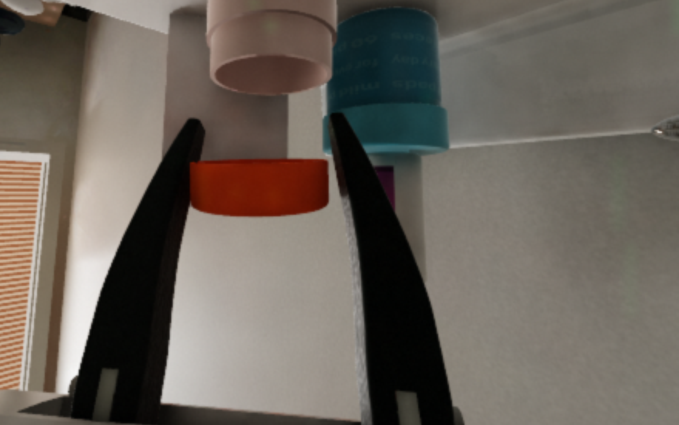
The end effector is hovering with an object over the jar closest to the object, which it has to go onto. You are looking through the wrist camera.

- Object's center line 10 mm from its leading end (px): (258, 185)
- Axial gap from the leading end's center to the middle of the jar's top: 35 mm
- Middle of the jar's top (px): (270, 78)
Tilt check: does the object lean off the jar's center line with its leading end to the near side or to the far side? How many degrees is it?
7° to the near side
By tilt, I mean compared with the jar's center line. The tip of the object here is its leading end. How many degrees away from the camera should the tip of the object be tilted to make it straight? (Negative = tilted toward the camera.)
7°
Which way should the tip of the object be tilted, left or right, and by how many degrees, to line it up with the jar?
Right, 2 degrees
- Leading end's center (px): (258, 160)
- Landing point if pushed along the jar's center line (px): (259, 77)
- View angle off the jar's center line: 71°
